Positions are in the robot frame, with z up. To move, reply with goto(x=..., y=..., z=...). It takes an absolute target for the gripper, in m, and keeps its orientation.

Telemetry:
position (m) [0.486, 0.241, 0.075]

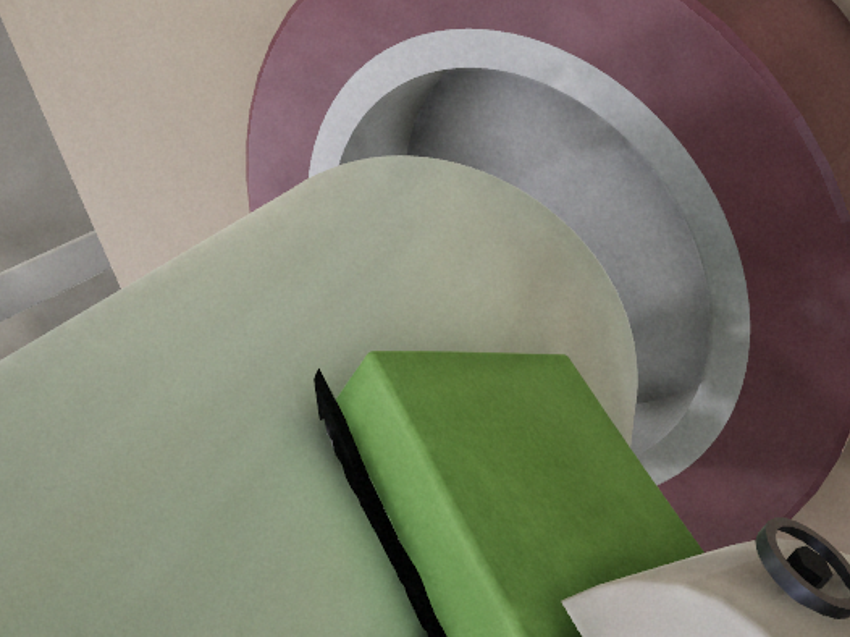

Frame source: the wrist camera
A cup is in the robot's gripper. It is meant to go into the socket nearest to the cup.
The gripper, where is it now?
[0.486, 0.241, 0.075]

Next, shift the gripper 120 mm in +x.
goto(x=0.606, y=0.241, z=0.075)
